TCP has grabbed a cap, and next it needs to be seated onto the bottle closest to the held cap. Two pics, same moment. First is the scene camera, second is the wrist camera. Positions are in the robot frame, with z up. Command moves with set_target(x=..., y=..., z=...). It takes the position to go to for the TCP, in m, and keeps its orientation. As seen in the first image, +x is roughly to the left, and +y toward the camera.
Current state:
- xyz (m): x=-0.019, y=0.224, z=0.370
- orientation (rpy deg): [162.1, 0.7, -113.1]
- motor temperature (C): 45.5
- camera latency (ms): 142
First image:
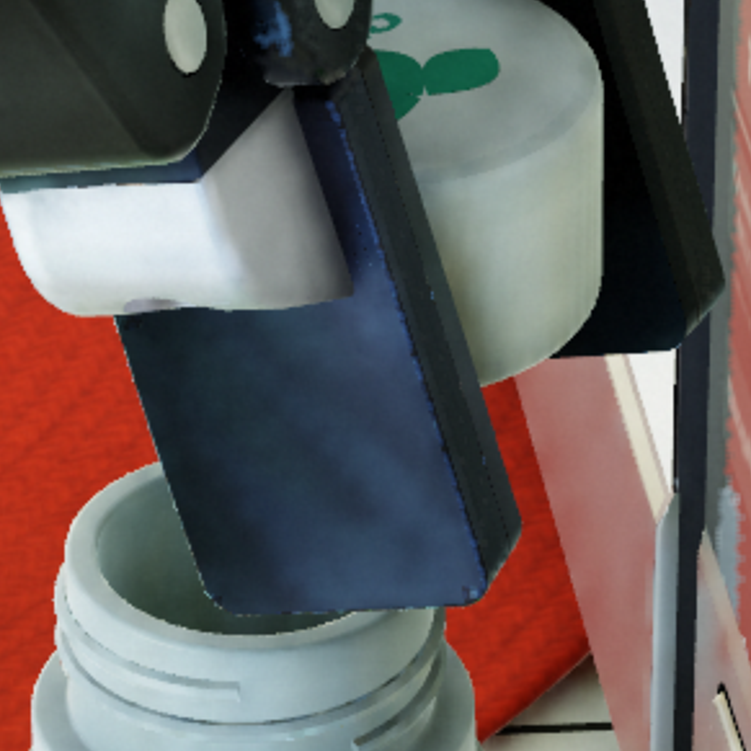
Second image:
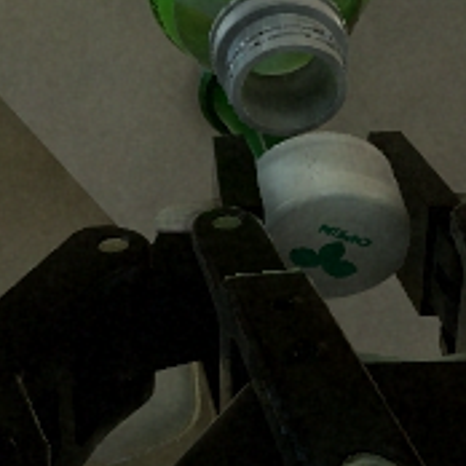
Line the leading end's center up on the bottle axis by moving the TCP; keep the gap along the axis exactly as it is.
set_target(x=-0.010, y=0.224, z=0.370)
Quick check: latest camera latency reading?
142 ms
